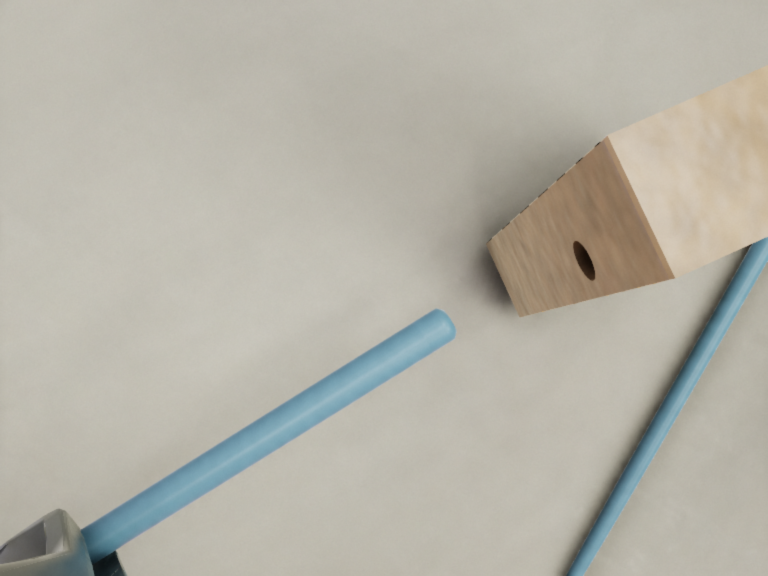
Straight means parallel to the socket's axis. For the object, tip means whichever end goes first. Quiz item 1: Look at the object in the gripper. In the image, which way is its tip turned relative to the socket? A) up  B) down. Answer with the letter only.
A
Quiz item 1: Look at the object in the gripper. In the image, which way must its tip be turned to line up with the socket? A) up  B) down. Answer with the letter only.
B
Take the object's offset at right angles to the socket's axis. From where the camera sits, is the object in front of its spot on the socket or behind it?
in front
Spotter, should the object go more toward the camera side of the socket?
No
